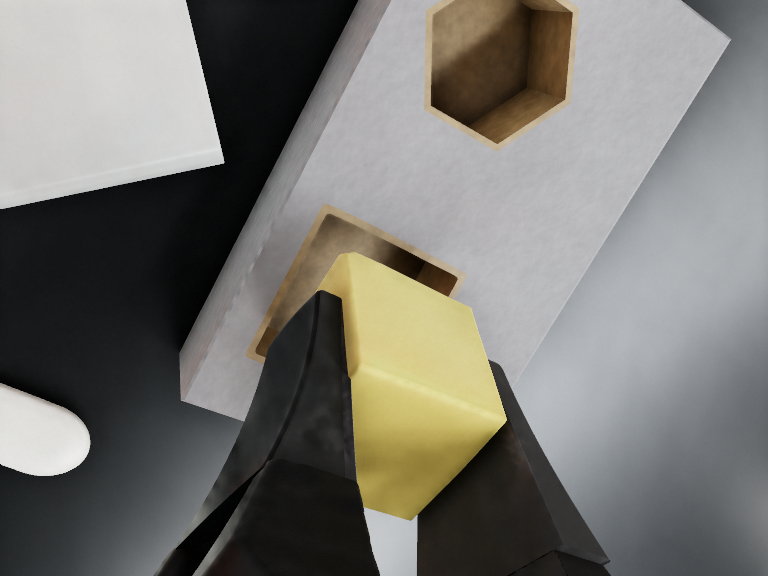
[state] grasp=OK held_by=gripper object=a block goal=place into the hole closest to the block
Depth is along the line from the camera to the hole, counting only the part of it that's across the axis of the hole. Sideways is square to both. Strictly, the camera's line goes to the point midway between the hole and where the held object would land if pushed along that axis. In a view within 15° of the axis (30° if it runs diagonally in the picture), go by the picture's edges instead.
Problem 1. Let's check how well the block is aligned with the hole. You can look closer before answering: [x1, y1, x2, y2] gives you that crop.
[150, 100, 530, 480]
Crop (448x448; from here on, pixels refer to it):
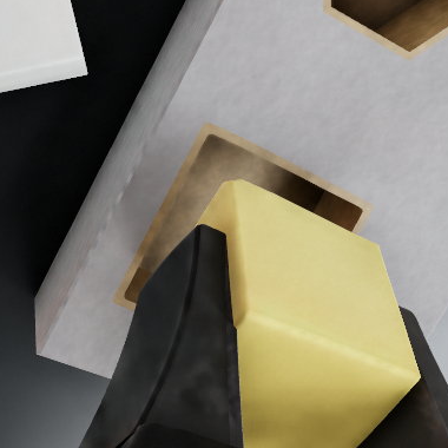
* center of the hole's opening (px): (245, 253)
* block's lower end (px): (259, 273)
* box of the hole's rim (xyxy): [119, 132, 367, 360]
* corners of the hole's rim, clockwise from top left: (209, 132), (367, 207), (277, 360), (119, 301)
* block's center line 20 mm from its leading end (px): (271, 346)
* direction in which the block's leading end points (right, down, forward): [-0.12, -0.59, 0.80]
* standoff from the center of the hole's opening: 1.2 cm
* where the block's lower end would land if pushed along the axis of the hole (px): (245, 249)
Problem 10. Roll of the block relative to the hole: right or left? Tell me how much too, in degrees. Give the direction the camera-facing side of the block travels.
0°
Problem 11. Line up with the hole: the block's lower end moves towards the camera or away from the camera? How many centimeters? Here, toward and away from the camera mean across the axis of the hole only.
0.1 cm away
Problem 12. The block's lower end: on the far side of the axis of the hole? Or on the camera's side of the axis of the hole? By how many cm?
0.1 cm to the camera's side
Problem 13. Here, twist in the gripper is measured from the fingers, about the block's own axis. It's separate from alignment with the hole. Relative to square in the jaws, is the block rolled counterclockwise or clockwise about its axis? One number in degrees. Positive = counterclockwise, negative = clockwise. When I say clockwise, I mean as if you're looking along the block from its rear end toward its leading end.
1
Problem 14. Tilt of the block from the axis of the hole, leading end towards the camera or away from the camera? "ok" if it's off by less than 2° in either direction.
towards
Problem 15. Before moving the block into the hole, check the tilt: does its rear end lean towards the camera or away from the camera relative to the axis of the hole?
away
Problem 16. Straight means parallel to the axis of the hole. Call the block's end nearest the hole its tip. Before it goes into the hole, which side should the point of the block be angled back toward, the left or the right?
It should be angled back toward the left.
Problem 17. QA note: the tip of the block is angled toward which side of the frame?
Right
